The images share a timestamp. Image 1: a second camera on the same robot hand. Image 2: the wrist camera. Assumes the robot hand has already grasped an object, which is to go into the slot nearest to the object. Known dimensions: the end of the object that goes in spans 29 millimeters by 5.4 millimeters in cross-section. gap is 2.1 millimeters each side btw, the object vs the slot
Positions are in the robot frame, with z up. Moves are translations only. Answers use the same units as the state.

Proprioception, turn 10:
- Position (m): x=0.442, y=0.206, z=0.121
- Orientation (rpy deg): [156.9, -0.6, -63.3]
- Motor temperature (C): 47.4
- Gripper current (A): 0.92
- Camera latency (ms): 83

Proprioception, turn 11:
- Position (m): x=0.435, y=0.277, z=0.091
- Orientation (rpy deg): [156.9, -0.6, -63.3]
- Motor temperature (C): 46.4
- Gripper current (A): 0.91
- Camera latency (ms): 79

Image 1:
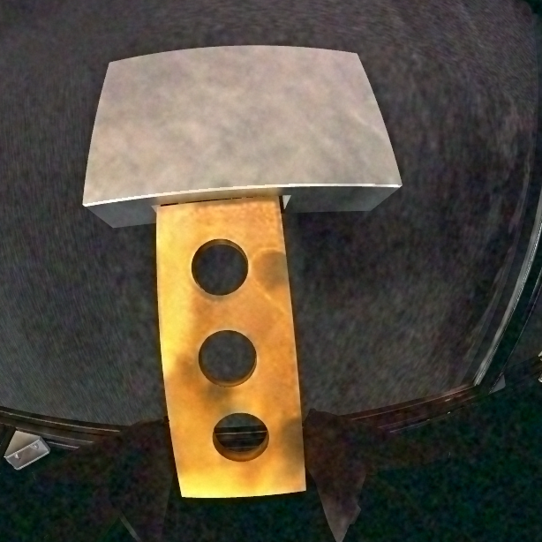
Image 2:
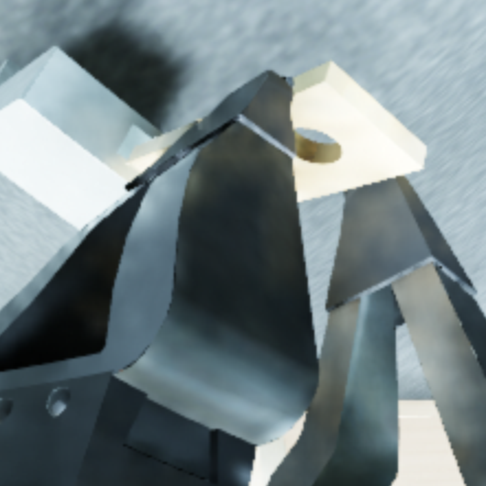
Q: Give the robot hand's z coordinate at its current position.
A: 0.091
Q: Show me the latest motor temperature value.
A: 46.4 C
